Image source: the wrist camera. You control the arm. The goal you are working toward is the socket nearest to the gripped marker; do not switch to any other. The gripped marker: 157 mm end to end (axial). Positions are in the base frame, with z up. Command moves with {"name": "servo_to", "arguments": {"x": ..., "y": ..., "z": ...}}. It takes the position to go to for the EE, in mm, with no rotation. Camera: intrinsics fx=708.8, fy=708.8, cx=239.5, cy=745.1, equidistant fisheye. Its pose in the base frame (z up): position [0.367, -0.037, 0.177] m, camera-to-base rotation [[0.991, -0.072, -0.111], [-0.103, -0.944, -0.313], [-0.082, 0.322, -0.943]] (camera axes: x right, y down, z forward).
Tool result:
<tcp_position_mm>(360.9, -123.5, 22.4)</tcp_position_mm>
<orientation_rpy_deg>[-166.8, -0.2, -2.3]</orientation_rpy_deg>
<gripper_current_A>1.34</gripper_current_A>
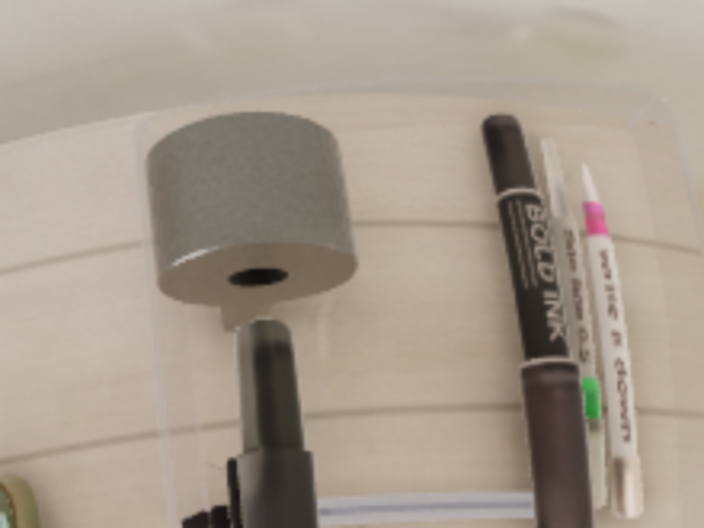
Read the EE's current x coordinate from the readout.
360.9 mm
